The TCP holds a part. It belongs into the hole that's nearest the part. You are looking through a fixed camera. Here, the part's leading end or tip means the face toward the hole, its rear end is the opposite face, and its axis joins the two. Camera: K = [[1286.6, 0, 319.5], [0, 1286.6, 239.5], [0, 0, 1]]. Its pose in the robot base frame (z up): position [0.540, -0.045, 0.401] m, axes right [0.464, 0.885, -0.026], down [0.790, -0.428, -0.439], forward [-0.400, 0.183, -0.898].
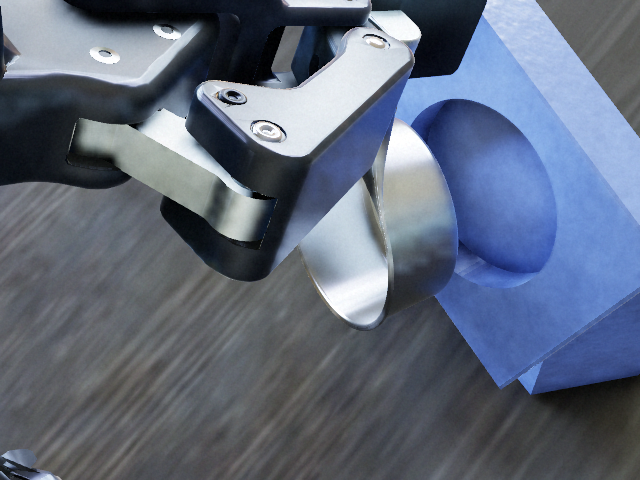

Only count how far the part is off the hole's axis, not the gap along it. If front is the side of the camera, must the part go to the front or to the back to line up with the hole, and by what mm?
To the front, 15.9 mm.
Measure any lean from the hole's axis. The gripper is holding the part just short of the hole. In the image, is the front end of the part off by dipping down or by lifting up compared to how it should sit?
down
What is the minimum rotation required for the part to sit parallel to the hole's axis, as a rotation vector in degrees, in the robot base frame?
[-10, 3, 12]
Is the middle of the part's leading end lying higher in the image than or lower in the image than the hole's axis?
higher
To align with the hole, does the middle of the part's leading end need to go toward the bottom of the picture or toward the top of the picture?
down
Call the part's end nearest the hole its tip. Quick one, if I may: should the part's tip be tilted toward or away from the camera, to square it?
Away
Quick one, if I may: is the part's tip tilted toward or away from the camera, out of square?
Toward
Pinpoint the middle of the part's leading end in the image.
[408, 204]
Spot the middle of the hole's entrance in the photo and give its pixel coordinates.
[474, 195]
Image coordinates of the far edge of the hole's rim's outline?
[415, 225]
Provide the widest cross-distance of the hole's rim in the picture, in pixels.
201
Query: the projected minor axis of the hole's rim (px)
141
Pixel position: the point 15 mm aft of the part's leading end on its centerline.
[362, 219]
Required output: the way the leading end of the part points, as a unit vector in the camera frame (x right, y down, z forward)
[0.87, -0.28, 0.40]
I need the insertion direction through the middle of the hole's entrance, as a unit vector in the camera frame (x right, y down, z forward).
[0.71, -0.35, 0.61]
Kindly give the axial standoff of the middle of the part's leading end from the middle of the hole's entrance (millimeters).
9.3
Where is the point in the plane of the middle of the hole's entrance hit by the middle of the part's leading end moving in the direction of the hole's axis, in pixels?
[430, 193]
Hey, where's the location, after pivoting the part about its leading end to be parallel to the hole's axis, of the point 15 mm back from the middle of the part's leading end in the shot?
[371, 222]
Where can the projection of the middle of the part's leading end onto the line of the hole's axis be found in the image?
[452, 206]
